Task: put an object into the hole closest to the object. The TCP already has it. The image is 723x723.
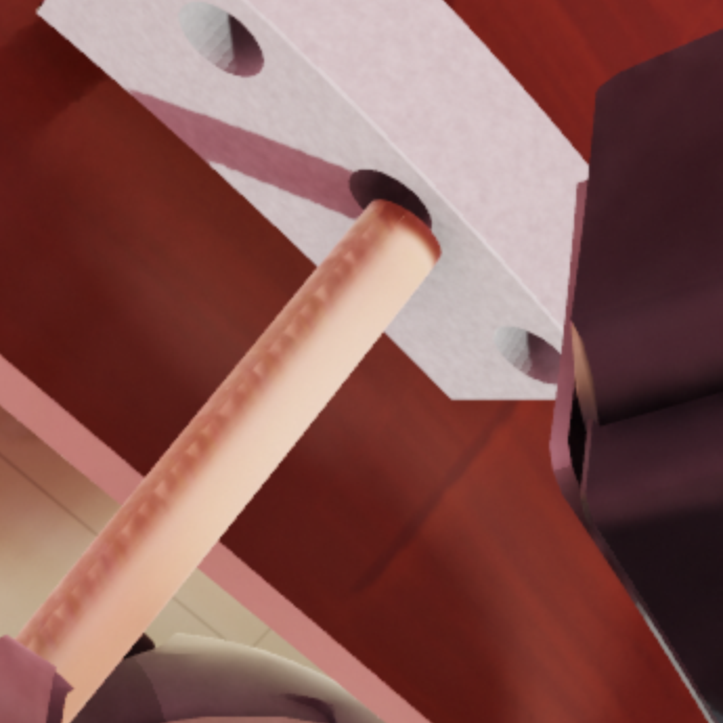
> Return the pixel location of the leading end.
(404, 231)

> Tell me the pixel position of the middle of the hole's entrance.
(389, 203)

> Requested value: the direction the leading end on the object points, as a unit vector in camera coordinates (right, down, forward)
[0.63, -0.77, 0.09]

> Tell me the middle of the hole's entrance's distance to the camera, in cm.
18.5 cm

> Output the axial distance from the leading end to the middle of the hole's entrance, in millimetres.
3

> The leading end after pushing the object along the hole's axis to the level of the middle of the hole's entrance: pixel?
(412, 221)

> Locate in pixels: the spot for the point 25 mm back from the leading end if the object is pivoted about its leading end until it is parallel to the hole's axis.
(327, 339)

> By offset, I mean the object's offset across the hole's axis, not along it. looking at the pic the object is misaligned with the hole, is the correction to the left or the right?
to the left

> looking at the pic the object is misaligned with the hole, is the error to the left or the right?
to the right

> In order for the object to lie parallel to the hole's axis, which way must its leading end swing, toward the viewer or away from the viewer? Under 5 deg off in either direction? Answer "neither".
neither

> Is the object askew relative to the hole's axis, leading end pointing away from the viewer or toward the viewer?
Toward

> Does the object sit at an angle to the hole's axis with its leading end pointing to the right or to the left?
Right
